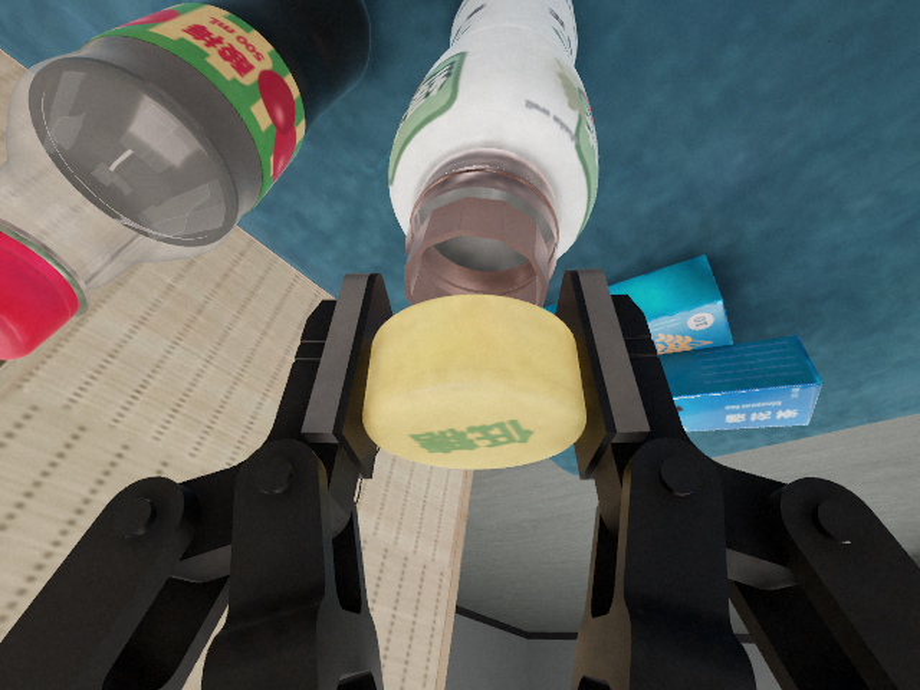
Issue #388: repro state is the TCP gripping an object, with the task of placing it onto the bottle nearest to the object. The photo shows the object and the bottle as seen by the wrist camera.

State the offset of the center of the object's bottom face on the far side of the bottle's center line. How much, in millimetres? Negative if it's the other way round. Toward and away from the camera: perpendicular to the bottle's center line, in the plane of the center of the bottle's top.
-2
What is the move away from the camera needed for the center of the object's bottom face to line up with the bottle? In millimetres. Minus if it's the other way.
2
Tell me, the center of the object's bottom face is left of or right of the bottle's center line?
right
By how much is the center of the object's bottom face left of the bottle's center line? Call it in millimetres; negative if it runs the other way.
-2
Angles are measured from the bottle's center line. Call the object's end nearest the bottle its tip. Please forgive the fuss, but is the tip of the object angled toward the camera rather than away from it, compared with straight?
Yes
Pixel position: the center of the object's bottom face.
(473, 358)
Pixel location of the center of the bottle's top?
(474, 292)
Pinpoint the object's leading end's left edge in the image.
(372, 353)
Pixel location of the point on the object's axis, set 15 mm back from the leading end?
(473, 428)
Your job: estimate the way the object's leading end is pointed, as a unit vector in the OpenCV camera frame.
[0.01, -0.83, 0.55]
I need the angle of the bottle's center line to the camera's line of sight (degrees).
42°
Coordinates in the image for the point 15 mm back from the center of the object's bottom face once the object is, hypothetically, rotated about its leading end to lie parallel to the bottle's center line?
(464, 422)
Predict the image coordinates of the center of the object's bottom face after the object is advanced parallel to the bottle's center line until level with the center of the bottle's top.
(483, 286)
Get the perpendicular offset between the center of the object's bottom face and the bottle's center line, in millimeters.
3 mm
